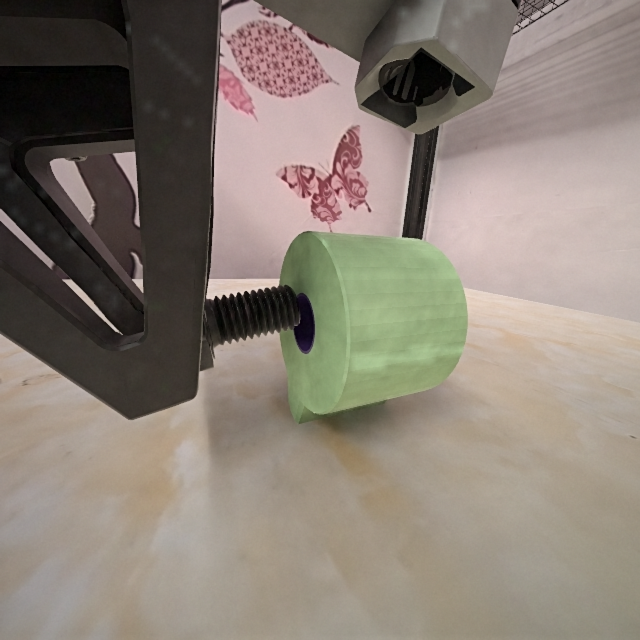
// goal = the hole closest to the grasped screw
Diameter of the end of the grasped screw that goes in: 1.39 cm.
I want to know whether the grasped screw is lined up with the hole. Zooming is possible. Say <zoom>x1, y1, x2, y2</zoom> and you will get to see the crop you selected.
<zoom>190, 230, 360, 400</zoom>
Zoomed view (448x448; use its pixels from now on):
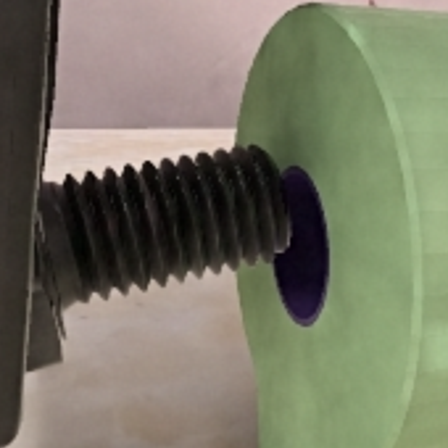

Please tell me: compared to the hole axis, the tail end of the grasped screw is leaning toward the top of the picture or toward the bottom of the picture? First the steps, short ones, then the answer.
Leading end at (272, 199)
20 mm back along its center line: (92, 234)
If it were straight, that would be at (89, 208)
The difference has a component of 26.1 px toward the bottom of the picture
At about 9.58 px/mm, that's 26.1 / 9.58 = 2.7 mm
Its tail end leans asin(2.7 / 20) = 8° that way, so its leading end points toward the top of the picture
=> down

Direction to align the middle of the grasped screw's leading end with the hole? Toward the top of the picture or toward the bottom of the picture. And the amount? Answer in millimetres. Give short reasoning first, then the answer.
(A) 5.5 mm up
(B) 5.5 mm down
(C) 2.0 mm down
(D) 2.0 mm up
Leading end at (272, 199), hole at (296, 246)
Gap along the axis ≈ 1.4 mm
Pushed straight in, it lands at (283, 198)
Its miss has a component of 48.6 px toward the top of the picture
Scale that way ≈ 8.77 px/mm
Offset = 48.6 / 8.77 = 5.5 mm
=> B

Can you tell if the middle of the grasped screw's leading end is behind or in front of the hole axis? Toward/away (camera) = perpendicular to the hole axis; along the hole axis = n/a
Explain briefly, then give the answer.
Leading end at (272, 199), hole at (296, 246)
Gap along the axis ≈ 1.4 mm
Pushed straight in, it lands at (283, 198)
Its miss has a component of 9.7 px away from the viewer
Scale that way ≈ 3.09 px/mm
Offset = 9.7 / 3.09 = 3.1 mm
=> behind
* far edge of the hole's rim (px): (272, 245)
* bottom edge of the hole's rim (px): (301, 319)
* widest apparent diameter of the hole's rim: 147 px
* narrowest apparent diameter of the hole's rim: 53 px
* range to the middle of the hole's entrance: 8.2 cm
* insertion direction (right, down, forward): [0.91, -0.07, 0.42]
